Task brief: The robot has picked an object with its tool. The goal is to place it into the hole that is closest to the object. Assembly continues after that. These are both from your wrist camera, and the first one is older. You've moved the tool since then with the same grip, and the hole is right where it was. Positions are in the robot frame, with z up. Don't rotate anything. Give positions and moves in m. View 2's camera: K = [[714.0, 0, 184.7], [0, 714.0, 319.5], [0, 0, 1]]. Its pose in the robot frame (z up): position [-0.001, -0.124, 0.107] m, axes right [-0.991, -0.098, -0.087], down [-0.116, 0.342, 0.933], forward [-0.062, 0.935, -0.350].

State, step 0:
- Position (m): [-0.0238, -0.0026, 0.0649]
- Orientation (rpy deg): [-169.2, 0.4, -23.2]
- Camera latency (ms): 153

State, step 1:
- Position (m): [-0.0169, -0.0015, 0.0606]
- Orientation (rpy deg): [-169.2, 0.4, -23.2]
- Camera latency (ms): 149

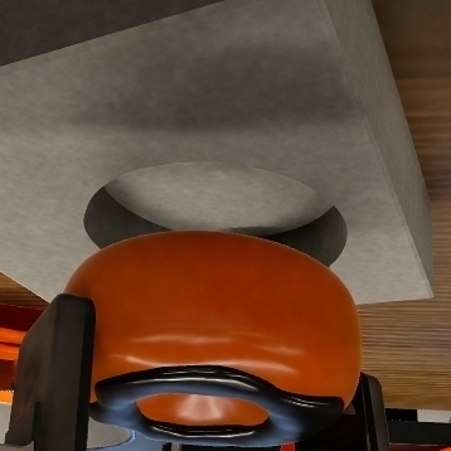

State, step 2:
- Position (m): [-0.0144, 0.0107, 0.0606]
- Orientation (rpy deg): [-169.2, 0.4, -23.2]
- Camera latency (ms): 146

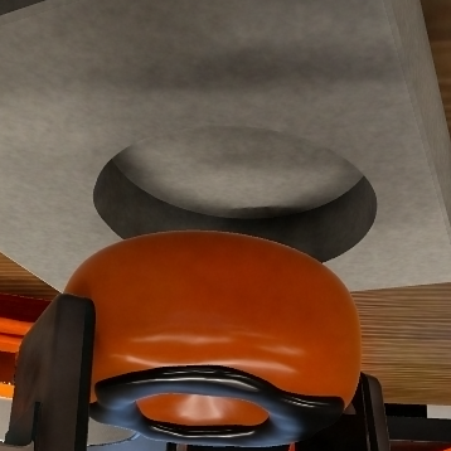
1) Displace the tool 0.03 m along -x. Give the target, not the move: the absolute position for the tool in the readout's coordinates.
[-0.0444, 0.0107, 0.0606]
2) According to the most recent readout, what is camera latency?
146 ms
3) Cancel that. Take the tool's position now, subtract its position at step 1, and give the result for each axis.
[0.0025, 0.0122, 0.0000]
